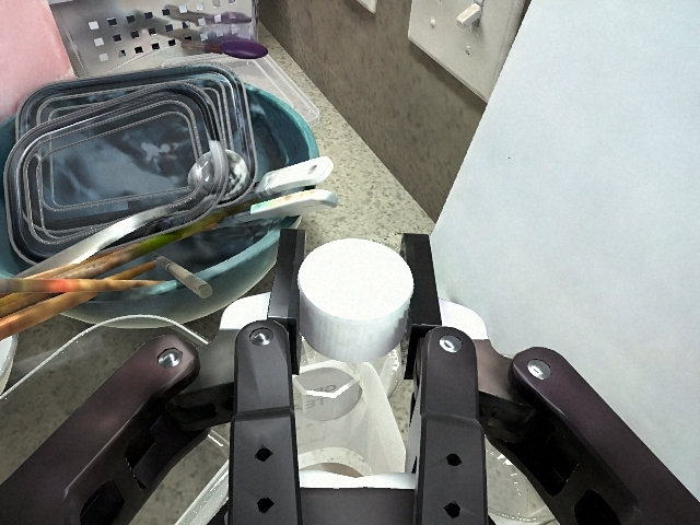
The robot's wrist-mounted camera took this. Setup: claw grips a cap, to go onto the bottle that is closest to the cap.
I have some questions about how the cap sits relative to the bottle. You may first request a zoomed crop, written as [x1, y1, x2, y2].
[270, 260, 460, 450]
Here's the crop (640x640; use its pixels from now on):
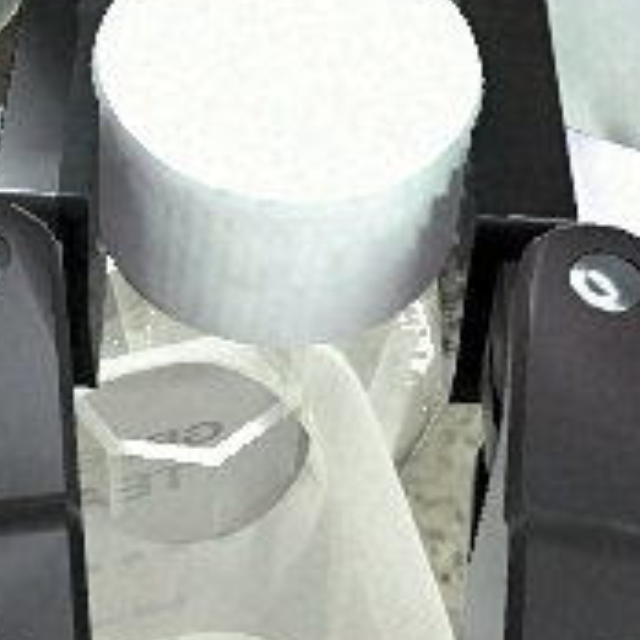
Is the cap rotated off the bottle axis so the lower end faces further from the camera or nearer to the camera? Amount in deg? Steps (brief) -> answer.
Lower end at (275, 196)
10 mm back along its center line: (283, 113)
If it were straight, that would be at (281, 121)
The difference has a component of 8.8 px further from the camera
At about 10.09 px/mm, that's 8.8 / 10.09 = 0.9 mm
Its top leans asin(0.9 / 10) = 5° that way, so its lower end points nearer to the camera
So: Nearer, 5°
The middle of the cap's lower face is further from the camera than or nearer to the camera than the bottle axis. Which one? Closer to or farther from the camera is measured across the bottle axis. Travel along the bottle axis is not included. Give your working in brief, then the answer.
Lower end at (275, 196), bottle at (180, 342)
Gap along the axis ≈ 22.6 mm
Pushed straight on, it lands at (264, 339)
Its miss has a component of 7.2 px further from the camera
Scale that way ≈ 9.53 px/mm
Offset = 7.2 / 9.53 = 0.8 mm
So: Further
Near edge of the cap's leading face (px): (272, 348)
